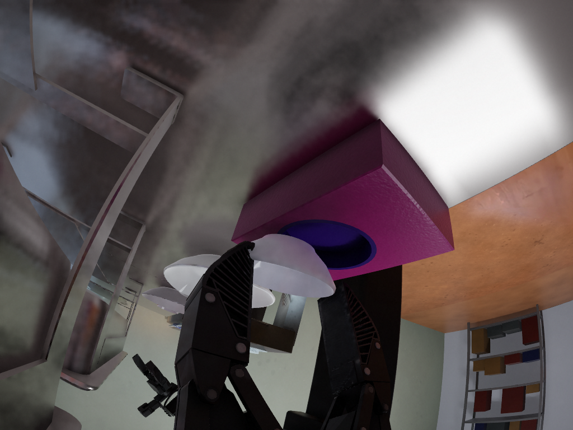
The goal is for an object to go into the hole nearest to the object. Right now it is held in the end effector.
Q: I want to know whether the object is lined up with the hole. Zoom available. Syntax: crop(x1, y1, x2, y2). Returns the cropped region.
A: crop(100, 80, 410, 390)
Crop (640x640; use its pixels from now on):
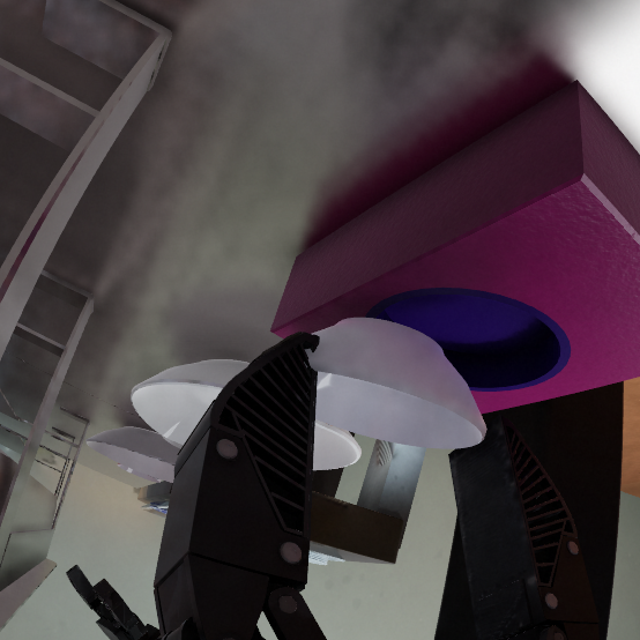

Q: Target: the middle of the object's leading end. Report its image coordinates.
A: (388, 343)

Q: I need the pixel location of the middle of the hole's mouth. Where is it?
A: (465, 347)

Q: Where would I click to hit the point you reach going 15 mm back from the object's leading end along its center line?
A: (376, 387)

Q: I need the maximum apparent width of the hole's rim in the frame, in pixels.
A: 190

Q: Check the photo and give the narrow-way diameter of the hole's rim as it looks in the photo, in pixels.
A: 90

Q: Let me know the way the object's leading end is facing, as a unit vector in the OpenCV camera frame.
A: [0.25, -0.86, 0.45]

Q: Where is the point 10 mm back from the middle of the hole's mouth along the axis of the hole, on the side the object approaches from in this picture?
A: (461, 374)

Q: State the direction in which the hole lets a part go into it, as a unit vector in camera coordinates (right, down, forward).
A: [0.20, -0.81, 0.55]

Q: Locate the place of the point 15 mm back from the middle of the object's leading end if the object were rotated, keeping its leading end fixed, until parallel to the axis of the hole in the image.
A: (379, 386)

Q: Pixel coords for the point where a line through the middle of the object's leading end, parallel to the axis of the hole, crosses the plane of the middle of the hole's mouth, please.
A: (393, 323)

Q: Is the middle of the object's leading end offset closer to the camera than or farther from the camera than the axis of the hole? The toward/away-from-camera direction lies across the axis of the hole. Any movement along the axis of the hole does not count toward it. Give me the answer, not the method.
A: closer

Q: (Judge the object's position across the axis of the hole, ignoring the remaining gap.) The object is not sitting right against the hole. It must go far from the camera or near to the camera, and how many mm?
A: Far from the camera, by 7.2 mm.

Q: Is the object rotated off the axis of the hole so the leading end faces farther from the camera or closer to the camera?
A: closer
